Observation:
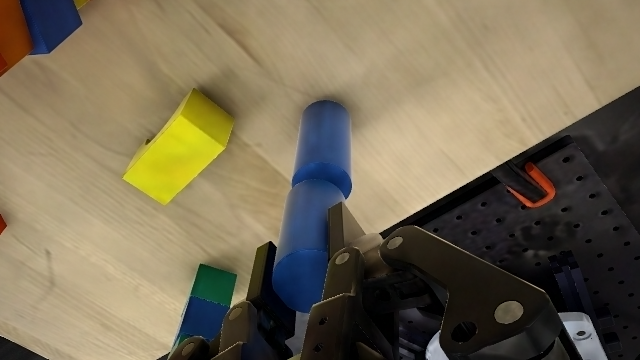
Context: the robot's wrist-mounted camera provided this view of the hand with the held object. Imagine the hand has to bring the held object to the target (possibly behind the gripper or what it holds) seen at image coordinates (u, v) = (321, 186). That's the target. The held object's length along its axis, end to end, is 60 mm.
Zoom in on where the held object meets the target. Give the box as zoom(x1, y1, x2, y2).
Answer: zoom(210, 70, 500, 360)
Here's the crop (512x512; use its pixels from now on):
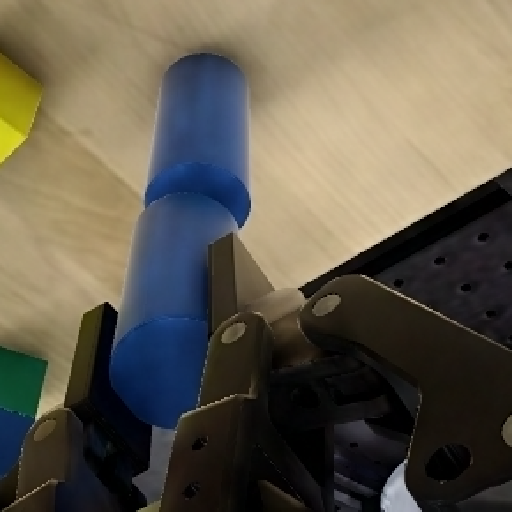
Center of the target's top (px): [197, 206]
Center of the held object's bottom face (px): [186, 241]
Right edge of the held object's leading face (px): [240, 244]
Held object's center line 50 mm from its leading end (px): [180, 348]
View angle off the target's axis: 39°
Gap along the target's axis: 8.9 mm
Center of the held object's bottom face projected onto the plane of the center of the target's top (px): [187, 220]
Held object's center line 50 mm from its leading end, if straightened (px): [175, 388]

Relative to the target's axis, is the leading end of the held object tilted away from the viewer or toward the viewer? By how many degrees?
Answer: Away, 14°

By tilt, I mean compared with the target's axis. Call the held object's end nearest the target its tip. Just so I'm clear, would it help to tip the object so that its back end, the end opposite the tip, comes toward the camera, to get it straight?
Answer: No

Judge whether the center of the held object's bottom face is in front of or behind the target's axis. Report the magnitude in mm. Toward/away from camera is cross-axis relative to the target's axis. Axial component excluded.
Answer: Behind, 5.2 mm

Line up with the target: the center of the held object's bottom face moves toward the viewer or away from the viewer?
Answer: Toward

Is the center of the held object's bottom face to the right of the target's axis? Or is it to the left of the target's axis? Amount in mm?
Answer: Left, 2.2 mm

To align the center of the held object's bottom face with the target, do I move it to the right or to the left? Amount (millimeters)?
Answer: Right, 2.2 mm
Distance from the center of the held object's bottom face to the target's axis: 5.7 mm
